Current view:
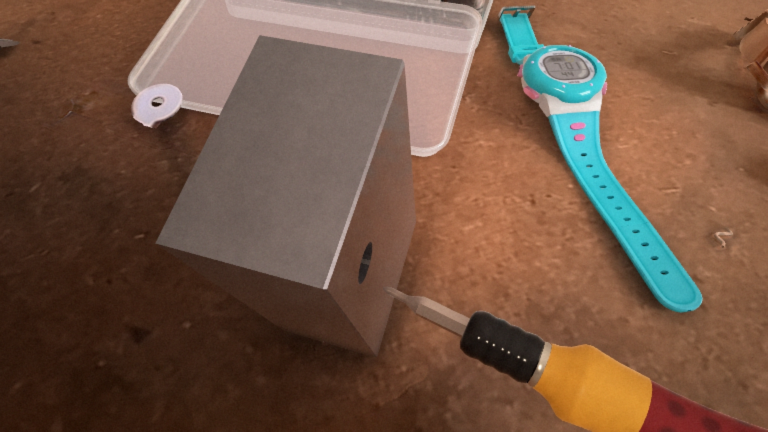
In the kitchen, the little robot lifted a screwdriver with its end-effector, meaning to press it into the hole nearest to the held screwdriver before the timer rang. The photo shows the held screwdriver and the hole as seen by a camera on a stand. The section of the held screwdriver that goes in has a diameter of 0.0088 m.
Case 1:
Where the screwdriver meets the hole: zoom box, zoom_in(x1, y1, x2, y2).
zoom_in(340, 210, 560, 430)
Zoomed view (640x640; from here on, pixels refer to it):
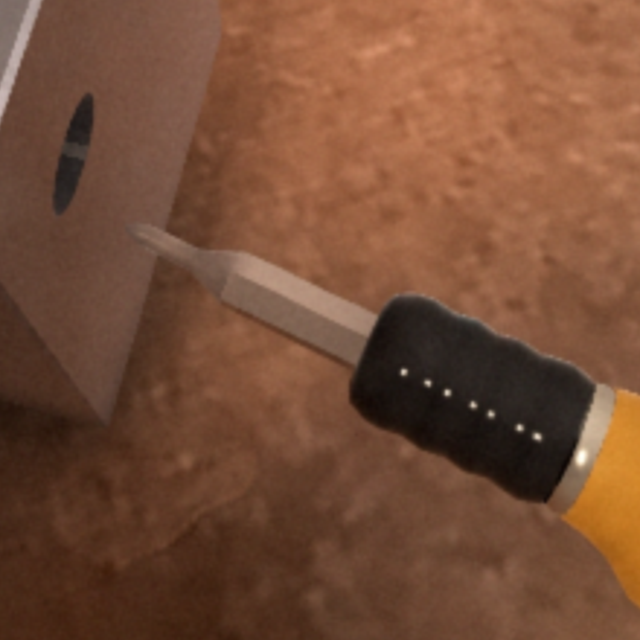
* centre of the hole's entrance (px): (74, 154)
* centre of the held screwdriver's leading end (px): (125, 226)
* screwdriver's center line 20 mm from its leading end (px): (368, 344)
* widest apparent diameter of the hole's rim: 128 px
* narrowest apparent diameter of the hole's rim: 26 px
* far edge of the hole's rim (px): (86, 158)
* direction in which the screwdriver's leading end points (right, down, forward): [-0.88, -0.39, 0.26]
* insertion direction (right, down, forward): [-0.96, -0.23, 0.19]
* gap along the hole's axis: 5.6 mm
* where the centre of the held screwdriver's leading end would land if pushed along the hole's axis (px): (56, 207)
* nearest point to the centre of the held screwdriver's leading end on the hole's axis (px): (142, 171)
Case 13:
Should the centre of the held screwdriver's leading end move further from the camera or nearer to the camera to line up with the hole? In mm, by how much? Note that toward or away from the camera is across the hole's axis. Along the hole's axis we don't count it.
further, 1.5 mm
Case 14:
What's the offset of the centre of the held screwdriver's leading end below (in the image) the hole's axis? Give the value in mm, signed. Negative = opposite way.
4.4
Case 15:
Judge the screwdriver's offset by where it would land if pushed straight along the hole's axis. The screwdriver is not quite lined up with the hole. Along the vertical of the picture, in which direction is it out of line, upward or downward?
Downward
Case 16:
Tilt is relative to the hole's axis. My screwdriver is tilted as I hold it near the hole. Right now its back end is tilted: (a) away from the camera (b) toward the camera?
b
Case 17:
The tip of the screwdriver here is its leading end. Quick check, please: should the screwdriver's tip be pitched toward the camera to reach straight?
Yes
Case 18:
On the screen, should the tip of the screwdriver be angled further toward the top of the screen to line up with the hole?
No
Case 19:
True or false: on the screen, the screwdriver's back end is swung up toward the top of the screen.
False
